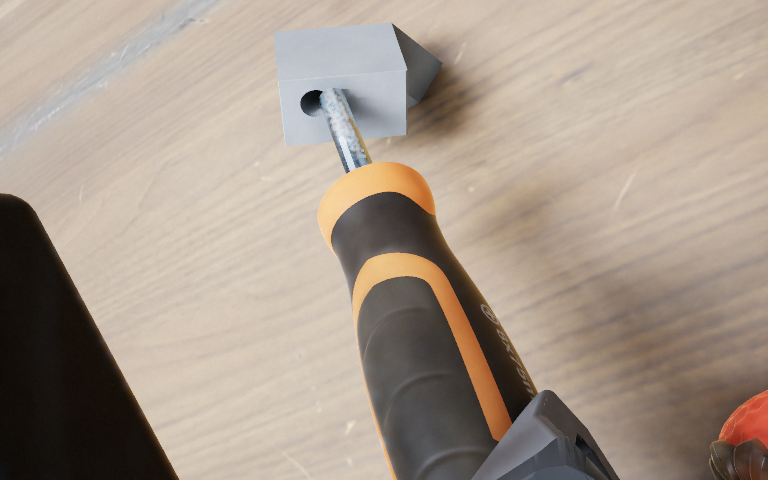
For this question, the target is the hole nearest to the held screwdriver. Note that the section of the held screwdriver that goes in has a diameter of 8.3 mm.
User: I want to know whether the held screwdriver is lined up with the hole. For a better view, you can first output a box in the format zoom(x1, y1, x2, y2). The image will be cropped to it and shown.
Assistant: zoom(270, 60, 380, 170)
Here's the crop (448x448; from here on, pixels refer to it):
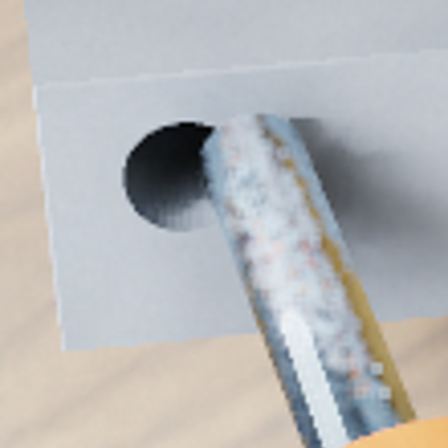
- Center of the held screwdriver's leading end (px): (250, 155)
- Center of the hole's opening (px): (184, 177)
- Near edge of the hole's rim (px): (175, 123)
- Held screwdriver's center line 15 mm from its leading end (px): (298, 275)
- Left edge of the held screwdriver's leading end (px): (198, 168)
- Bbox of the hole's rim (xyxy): [123, 122, 246, 231]
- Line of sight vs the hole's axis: 29.7°
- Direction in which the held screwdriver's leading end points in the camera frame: [-0.28, -0.71, 0.65]
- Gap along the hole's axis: 1.8 mm
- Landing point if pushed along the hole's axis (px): (248, 144)
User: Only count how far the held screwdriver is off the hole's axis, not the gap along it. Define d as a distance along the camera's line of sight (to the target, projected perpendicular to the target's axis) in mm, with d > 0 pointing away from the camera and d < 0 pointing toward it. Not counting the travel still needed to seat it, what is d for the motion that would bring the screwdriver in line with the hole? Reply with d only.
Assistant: 2.0
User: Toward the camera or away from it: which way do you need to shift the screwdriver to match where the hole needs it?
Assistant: Away
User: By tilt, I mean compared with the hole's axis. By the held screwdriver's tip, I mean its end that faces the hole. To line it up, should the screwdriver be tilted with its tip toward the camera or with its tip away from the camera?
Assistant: Tilt it 9.1° with its tip away from the camera.
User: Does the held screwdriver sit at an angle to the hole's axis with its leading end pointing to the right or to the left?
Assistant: Left
